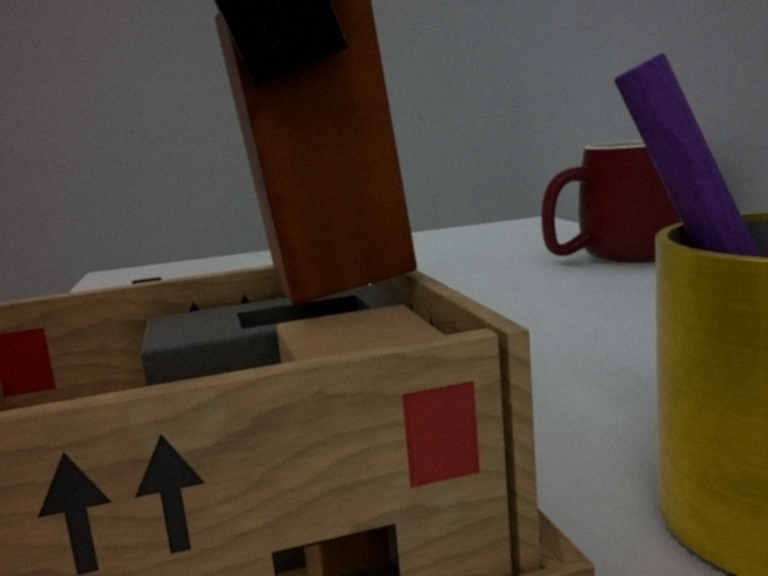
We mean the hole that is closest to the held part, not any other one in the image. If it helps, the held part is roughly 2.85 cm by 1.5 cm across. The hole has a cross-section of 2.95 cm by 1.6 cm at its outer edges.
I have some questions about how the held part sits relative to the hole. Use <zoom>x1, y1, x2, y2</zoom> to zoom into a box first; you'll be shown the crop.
<zoom>210, 0, 640, 430</zoom>
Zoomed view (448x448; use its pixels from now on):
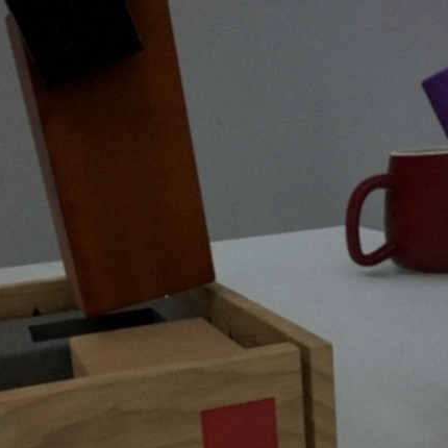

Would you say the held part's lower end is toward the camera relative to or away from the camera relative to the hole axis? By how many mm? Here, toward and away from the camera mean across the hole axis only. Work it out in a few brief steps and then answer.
Lower end at (143, 292), hole at (96, 323)
Gap along the axis ≈ 7.9 mm
Pushed straight in, it lands at (147, 328)
Its miss has a component of 10.0 px toward the camera
Scale that way ≈ 1.12 px/mm
Offset = 10.0 / 1.12 = 8.9 mm
Answer: Toward, 8.9 mm

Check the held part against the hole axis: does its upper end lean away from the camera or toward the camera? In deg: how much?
Toward, 5°

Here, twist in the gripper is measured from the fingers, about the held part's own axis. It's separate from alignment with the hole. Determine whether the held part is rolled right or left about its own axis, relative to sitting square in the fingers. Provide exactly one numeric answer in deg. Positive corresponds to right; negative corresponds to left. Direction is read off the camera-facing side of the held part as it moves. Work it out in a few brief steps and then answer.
Across its lower end, its midline runs from (79, 310) to (204, 274)
Square in the fingers, that would run from (77, 307) to (207, 277)
So it's rolled about 9° right
Answer: 9

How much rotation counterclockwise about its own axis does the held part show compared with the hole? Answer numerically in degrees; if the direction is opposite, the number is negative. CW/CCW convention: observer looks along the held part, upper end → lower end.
4

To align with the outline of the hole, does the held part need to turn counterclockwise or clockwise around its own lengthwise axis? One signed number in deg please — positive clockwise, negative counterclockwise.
4

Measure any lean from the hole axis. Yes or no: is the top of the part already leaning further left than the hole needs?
yes

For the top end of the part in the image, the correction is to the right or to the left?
right

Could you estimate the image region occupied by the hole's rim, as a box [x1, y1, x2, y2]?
[27, 307, 168, 343]

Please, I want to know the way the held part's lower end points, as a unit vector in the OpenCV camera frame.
[0.18, 0.93, 0.31]

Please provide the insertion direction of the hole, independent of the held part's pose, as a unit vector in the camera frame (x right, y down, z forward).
[0.09, 0.97, 0.22]

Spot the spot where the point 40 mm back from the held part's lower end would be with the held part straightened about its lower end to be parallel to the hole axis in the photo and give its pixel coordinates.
(123, 98)
